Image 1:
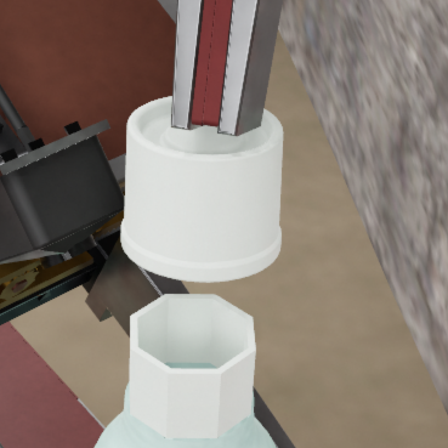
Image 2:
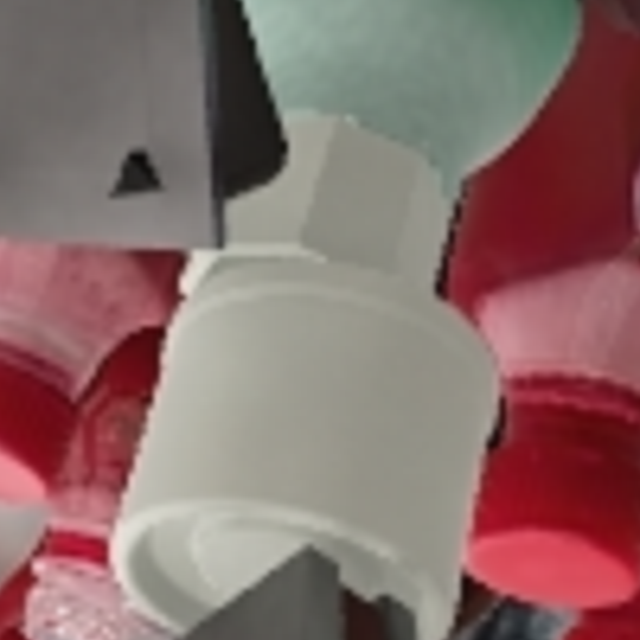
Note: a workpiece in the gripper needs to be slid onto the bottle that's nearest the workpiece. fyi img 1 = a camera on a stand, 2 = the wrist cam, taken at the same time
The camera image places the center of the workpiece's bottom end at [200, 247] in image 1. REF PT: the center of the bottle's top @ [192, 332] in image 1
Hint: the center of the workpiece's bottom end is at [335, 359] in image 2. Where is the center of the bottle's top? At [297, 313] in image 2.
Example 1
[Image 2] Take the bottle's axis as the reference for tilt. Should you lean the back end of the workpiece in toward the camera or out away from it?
away
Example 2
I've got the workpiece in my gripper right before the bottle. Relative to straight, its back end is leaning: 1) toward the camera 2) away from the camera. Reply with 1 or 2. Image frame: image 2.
1
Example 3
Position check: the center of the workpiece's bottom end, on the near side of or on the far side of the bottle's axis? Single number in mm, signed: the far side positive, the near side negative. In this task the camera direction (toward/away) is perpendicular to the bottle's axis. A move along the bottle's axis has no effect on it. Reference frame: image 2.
-12.3
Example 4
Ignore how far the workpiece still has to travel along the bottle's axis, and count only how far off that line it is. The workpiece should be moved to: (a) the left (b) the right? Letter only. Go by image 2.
a
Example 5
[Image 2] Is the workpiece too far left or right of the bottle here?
right
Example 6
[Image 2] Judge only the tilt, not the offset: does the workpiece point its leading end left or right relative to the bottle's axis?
left
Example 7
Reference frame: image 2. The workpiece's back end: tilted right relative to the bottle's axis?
yes
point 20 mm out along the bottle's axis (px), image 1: [195, 249]
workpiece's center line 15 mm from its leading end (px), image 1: [203, 177]
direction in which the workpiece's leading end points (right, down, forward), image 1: [-0.07, 0.82, 0.57]
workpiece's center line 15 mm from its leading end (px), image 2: [303, 491]
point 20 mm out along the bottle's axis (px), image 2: [244, 481]
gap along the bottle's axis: 10.7 mm
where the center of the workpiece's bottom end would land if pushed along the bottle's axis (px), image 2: [362, 267]
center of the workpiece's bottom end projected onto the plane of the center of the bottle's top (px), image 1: [199, 290]
